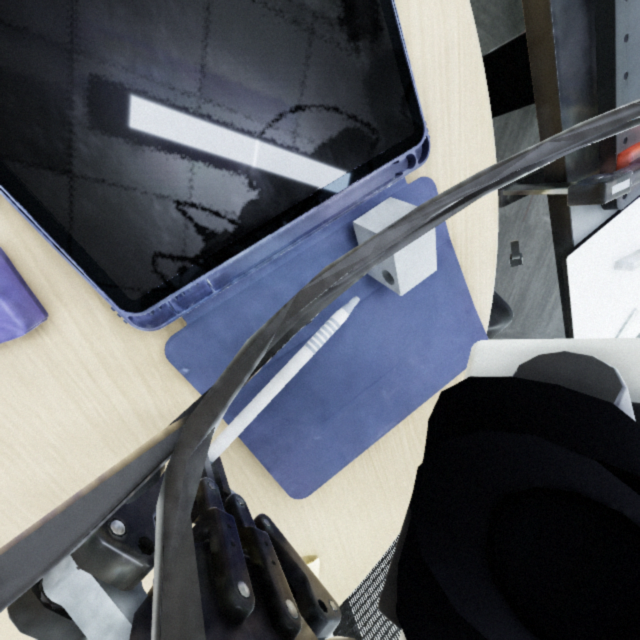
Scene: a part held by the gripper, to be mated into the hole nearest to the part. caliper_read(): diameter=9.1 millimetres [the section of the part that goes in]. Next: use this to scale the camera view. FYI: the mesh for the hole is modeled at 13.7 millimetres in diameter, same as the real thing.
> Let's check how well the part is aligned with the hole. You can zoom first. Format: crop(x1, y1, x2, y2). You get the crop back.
crop(300, 220, 420, 340)
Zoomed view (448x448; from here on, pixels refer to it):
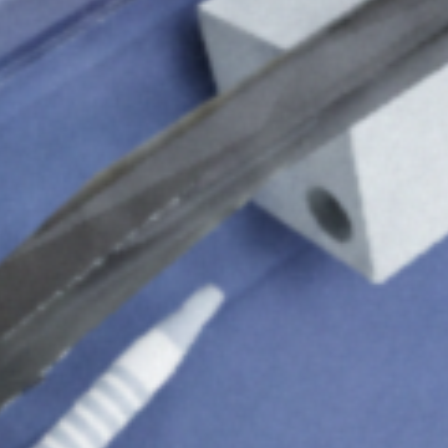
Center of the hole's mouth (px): x=329, y=214
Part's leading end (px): x=217, y=289
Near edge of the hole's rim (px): x=341, y=205
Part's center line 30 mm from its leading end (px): x=110, y=403
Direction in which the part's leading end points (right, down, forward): [0.68, -0.71, 0.18]
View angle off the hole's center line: 65.8 deg
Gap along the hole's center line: 29.3 mm
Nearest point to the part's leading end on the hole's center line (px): x=212, y=298
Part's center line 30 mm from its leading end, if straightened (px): x=90, y=380
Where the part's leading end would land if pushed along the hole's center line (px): x=337, y=203
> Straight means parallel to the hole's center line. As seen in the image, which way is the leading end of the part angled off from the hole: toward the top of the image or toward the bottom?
top
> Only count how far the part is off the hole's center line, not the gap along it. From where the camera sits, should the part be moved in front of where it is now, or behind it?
behind
